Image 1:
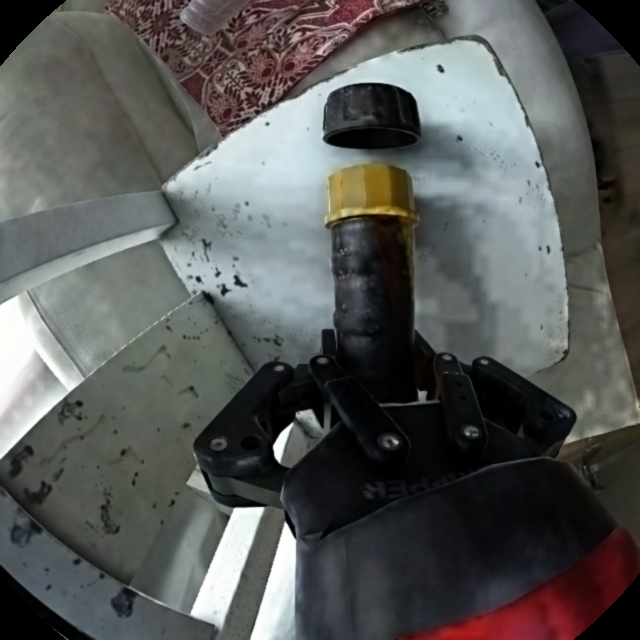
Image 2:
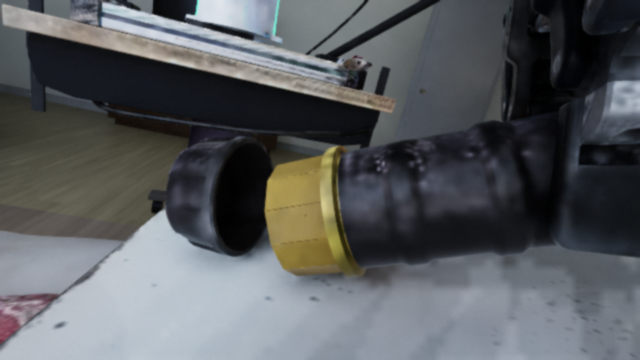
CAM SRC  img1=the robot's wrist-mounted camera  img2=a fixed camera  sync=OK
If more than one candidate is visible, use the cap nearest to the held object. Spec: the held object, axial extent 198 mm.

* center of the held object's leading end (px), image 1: (369, 180)
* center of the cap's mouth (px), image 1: (372, 139)
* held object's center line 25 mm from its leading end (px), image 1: (372, 223)
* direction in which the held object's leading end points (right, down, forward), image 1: [-0.04, -0.99, -0.12]
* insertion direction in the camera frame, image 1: [-0.05, -0.92, -0.38]
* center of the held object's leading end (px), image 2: (292, 218)
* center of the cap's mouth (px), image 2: (248, 196)
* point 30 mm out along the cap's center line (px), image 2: (313, 205)
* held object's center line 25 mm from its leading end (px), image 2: (351, 209)
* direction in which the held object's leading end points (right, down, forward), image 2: [-0.93, 0.17, 0.32]
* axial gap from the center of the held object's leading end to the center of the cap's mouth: 22 mm
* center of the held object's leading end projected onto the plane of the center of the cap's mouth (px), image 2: (246, 211)
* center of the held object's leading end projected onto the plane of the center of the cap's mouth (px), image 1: (367, 142)
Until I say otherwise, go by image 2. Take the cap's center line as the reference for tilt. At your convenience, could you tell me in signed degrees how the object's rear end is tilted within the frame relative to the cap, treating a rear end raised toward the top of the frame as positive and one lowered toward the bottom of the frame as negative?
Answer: +15°
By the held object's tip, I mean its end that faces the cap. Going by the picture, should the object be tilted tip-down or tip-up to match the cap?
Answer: tip-up
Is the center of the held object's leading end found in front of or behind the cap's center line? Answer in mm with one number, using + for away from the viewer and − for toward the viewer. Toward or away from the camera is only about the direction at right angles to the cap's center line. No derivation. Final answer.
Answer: 0
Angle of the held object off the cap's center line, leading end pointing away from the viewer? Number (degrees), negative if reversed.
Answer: 3
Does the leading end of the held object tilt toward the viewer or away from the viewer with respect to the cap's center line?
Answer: away
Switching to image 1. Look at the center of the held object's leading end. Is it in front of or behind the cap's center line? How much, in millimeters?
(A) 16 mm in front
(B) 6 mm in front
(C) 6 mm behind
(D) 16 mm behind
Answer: C
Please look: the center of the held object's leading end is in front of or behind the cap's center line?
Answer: behind
